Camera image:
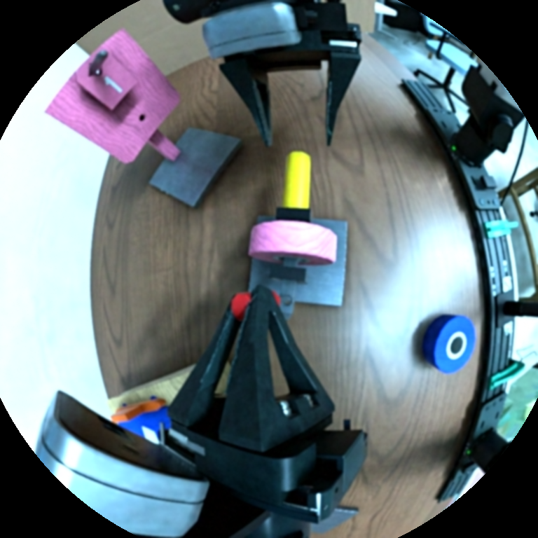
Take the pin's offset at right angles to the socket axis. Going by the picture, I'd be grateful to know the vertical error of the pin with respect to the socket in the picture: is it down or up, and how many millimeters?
Up, 2.2 mm
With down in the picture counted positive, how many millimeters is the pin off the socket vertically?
-2.2 mm
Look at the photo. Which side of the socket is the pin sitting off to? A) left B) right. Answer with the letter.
B
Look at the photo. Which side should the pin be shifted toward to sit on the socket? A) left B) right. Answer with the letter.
A
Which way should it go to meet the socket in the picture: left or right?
Left
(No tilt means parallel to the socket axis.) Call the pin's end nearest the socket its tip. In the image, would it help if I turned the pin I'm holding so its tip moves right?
No
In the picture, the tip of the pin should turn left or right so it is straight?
left
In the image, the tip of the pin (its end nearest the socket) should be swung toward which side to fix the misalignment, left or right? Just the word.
left
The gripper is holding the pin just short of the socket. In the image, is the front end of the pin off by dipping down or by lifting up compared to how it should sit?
up
